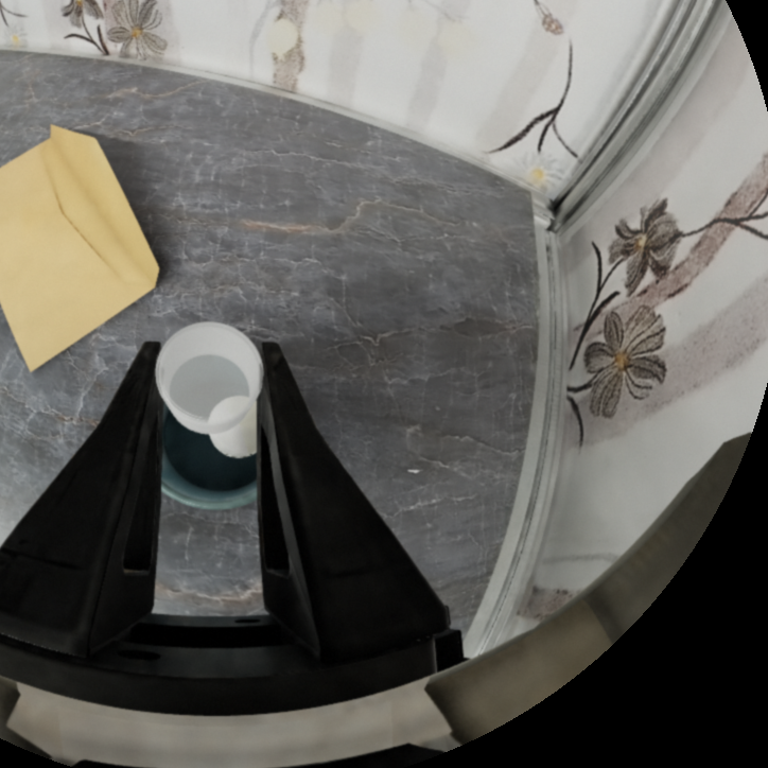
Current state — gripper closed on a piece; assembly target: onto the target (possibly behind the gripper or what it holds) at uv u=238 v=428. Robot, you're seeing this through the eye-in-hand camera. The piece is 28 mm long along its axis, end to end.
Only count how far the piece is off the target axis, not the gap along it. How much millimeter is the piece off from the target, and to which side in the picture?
9.0 mm to the left

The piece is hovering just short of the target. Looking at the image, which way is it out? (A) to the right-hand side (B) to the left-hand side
B

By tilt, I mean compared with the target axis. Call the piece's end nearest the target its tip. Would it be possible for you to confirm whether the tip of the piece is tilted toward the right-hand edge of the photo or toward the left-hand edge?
It is tilted toward the left-hand edge.

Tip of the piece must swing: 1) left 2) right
2

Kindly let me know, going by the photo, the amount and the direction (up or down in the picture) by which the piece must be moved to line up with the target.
Down, 8.7 mm

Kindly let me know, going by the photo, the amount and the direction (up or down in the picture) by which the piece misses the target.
Up, 8.7 mm
